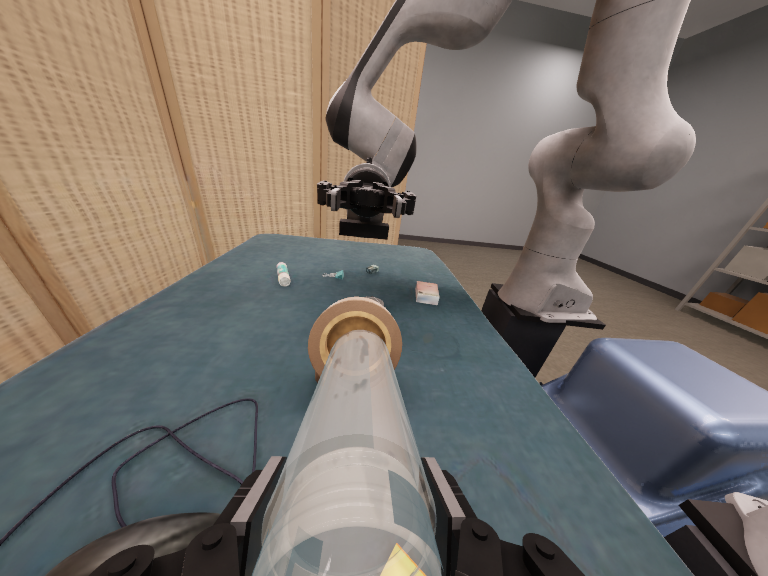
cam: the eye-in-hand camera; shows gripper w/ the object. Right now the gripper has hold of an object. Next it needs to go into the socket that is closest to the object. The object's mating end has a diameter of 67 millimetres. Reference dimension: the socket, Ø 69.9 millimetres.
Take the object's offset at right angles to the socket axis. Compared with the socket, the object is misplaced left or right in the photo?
Right

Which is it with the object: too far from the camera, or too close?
Too far from the camera, 12.2 mm.

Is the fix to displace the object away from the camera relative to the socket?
No
